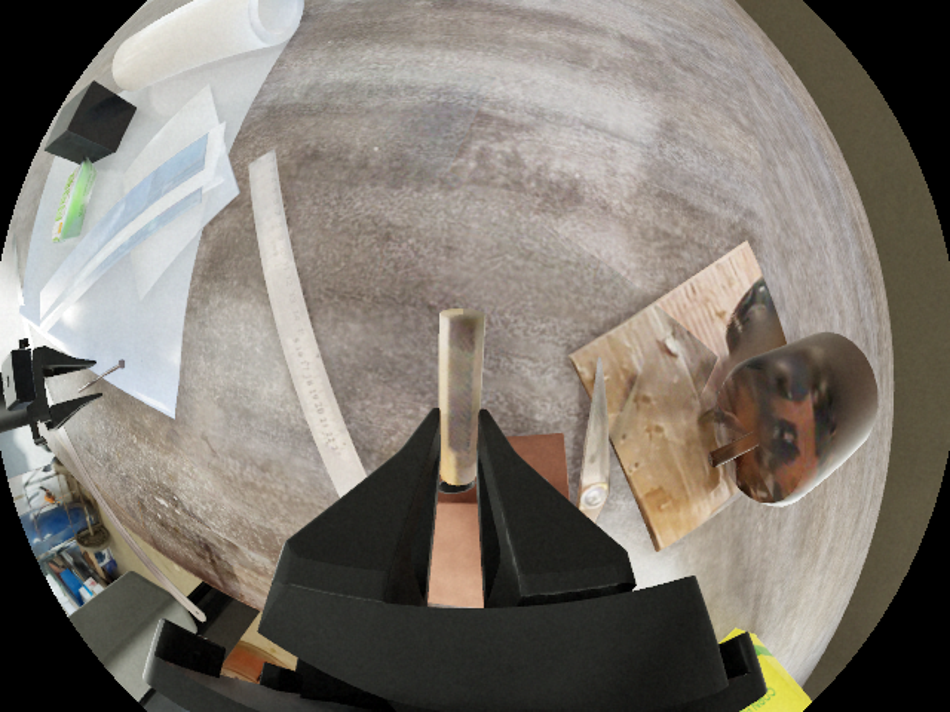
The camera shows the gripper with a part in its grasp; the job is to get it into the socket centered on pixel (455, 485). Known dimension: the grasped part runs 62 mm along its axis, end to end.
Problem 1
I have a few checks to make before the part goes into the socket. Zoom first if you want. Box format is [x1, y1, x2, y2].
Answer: [360, 340, 560, 540]
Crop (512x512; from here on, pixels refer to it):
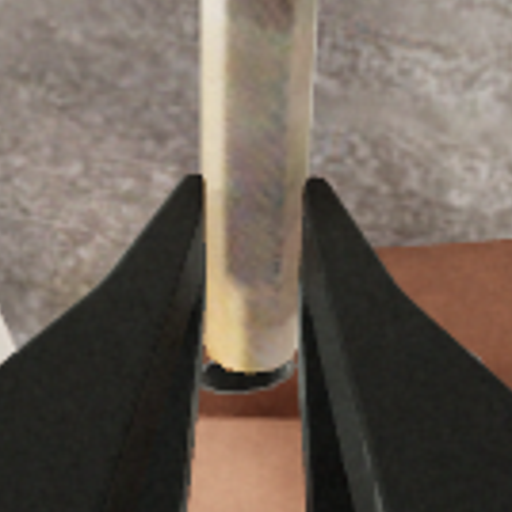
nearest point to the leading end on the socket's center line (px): (236, 318)
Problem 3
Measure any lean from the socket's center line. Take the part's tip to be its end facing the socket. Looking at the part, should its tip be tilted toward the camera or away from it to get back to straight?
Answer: toward
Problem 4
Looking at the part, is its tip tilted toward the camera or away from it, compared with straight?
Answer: away
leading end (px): (251, 342)
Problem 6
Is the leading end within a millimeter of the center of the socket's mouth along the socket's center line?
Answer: no
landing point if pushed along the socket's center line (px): (259, 399)
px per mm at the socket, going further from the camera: 2.5
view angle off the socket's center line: 65 deg
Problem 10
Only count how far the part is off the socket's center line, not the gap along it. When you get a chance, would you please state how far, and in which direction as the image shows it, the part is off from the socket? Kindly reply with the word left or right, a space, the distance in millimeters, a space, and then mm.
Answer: right 1.7 mm
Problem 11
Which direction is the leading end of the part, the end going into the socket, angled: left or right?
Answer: left
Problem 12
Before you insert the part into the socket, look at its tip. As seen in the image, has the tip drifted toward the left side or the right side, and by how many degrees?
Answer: The left side, 7 degrees
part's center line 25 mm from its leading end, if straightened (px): (228, 183)
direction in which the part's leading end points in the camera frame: [-0.04, 0.93, 0.36]
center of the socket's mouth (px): (244, 371)
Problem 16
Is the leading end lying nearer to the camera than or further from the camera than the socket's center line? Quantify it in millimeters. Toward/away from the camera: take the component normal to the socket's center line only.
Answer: 10.6 mm nearer
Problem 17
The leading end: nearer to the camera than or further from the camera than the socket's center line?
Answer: nearer
